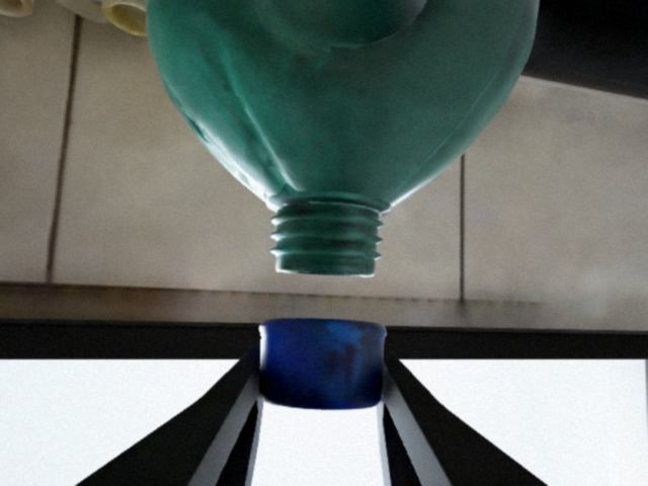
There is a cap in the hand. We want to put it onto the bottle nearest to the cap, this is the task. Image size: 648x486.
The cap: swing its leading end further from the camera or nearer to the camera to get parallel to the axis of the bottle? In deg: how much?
Nearer, 10.1°

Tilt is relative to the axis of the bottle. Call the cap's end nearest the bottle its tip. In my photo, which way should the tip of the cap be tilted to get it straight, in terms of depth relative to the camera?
Toward the camera

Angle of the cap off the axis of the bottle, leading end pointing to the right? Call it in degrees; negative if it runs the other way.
-0.8
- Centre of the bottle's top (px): (325, 274)
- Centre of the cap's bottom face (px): (323, 324)
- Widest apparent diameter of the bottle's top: 99 px
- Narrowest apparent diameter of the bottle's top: 3 px
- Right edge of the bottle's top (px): (374, 276)
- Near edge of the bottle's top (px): (325, 272)
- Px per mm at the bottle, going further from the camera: 0.1
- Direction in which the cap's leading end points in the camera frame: [0.04, -0.96, 0.28]
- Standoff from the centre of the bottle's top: 14 mm
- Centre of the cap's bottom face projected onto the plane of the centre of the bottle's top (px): (325, 274)
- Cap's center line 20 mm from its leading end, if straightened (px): (319, 398)
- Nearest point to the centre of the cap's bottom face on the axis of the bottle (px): (322, 324)
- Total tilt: 10.1°
